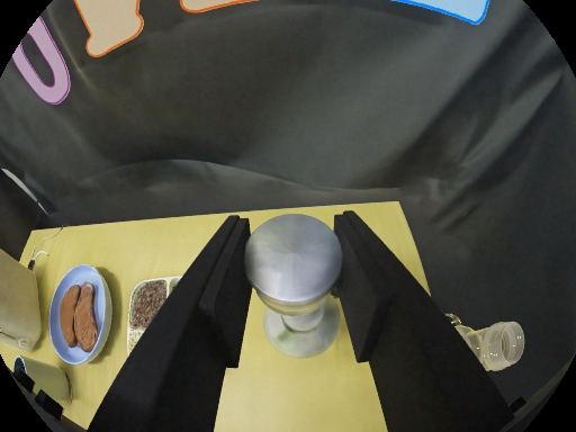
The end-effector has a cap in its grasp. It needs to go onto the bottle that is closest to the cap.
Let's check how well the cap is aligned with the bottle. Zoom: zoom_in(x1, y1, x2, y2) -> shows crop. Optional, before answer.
zoom_in(210, 180, 370, 340)
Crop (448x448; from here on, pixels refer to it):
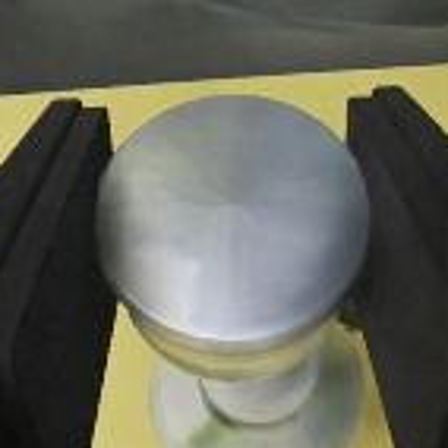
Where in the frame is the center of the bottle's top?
(259, 347)
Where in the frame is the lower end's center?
(233, 277)
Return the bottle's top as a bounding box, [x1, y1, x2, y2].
[193, 286, 325, 410]
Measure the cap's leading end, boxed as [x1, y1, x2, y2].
[125, 180, 343, 384]
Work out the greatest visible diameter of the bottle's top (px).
133 px
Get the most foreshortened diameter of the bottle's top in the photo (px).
124 px
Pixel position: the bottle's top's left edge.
(192, 348)
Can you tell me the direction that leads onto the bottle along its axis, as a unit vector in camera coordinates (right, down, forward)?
[0.05, 0.59, 0.80]
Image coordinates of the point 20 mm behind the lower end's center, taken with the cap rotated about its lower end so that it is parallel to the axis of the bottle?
(228, 210)
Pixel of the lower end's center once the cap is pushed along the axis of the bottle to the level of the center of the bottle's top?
(240, 356)
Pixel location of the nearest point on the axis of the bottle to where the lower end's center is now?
(262, 263)
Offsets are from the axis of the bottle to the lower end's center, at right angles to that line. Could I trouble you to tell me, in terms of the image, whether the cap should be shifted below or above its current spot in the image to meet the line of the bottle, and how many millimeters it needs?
Above, 1.9 mm
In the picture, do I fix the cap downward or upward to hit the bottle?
Fix it upward in the picture.
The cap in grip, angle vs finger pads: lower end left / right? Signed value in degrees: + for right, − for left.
0
